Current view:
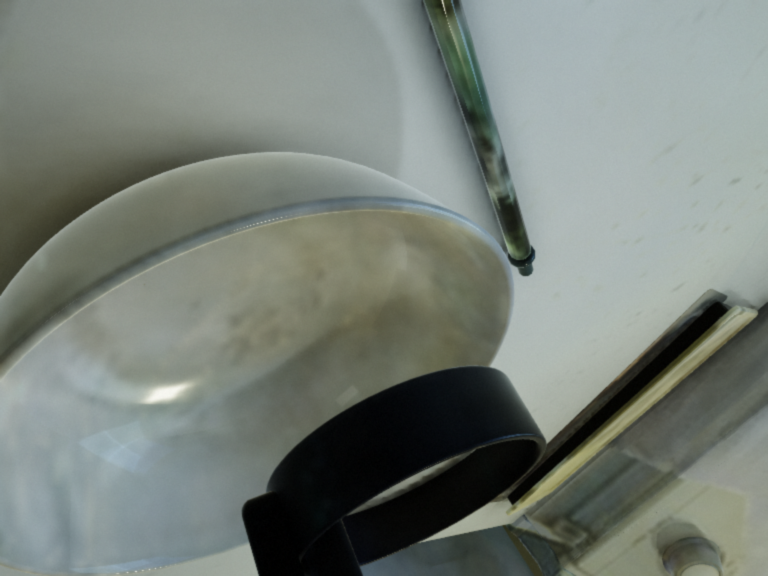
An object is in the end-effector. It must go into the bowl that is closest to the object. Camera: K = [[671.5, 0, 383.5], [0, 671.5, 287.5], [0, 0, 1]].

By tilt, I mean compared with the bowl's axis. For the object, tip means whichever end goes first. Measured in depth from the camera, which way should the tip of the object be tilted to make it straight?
Away from the camera

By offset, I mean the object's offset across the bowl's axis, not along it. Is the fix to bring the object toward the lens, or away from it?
Away from the lens, 31.5 mm.

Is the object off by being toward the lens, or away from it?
Toward the lens, 31.5 mm.

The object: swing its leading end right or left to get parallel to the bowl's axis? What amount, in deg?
Left, 4°
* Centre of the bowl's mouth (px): [271, 421]
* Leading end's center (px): [391, 440]
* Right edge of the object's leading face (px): [509, 383]
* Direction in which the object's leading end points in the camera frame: [-0.42, -0.76, 0.50]
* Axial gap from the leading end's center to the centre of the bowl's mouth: 33.5 mm
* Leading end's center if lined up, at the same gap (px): [328, 541]
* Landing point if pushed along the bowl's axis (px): [317, 315]
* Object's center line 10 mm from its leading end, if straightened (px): [417, 485]
